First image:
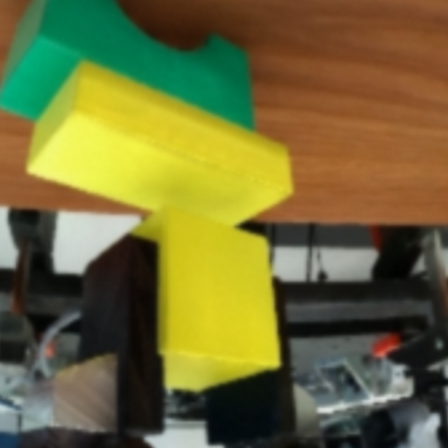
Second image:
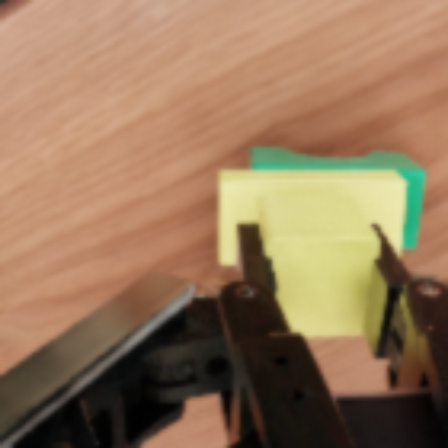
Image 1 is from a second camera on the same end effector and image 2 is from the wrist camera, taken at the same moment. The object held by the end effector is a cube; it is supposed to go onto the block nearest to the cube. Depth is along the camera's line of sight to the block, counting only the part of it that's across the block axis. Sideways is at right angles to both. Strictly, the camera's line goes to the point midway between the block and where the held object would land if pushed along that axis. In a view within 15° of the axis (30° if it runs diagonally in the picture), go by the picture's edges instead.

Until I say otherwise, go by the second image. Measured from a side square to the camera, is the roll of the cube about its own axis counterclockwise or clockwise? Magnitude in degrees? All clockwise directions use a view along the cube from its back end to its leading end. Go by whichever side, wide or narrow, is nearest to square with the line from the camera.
Clockwise, 20 degrees
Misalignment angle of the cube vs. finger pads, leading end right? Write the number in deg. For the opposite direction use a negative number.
0
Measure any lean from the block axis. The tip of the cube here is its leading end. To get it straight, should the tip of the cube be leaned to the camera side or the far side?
Lean it 5° to the far side.
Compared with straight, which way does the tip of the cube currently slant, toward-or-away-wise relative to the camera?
Toward the camera
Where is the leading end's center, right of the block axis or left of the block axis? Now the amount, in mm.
Left, 5.0 mm
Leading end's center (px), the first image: [181, 247]
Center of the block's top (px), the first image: [163, 185]
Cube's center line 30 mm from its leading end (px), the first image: [185, 375]
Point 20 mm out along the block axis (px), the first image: [161, 264]
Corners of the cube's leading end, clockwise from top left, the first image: [96, 254], [163, 201], [269, 237], [194, 280]
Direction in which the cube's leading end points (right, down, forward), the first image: [-0.03, -0.79, 0.61]
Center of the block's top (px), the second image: [313, 224]
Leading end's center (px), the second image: [302, 239]
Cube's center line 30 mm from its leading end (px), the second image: [318, 290]
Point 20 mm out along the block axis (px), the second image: [323, 246]
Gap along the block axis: 14.5 mm
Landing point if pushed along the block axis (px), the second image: [297, 224]
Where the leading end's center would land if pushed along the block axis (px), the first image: [181, 191]
